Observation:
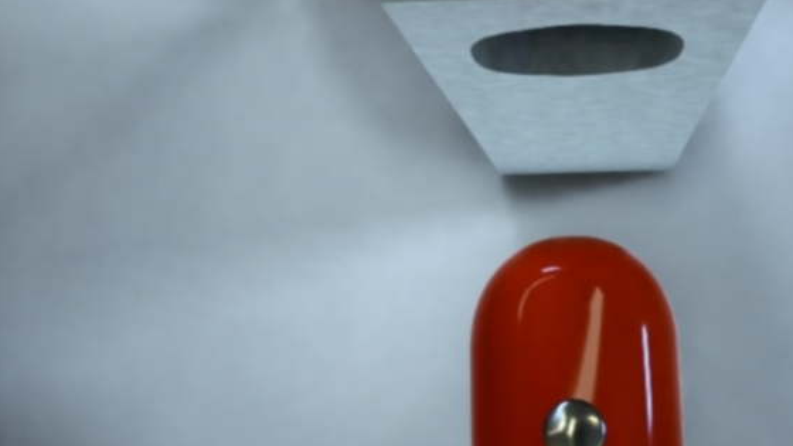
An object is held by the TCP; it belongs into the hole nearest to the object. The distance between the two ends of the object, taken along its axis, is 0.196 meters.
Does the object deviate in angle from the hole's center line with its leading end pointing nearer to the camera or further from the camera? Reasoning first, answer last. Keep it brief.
If it were straight, the object would be seen about 85° from end-on
It's seen about 76° from end-on
Its back end leans 85 - 76 = 9° nearer to the camera, so its leading end points further from the camera
Answer: Further

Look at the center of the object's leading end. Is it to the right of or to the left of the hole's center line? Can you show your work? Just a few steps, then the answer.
Leading end at (569, 238), hole at (576, 52)
Gap along the axis ≈ 17.4 mm
Pushed straight in, it lands at (565, 54)
Its miss has a component of 11.5 px to the left
Scale that way ≈ 10.58 px/mm
Offset = 11.5 / 10.58 = 1.1 mm
Answer: Left

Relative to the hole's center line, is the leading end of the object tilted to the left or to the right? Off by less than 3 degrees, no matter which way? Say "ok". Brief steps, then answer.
Leading end at (569, 238)
10 mm back along its center line: (573, 351)
If it were straight, that would be at (572, 352)
The difference has a component of 1.3 px to the right
At about 11.44 px/mm, that's 1.3 / 11.44 = 0.1 mm
Its back end leans asin(0.1 / 10) = 1° that way, so its leading end points to the left
Answer: ok

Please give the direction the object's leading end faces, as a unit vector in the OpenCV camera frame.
[-0.02, -0.94, 0.35]

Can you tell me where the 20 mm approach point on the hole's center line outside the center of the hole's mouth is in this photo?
(582, 267)

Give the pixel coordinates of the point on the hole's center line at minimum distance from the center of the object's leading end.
(581, 238)
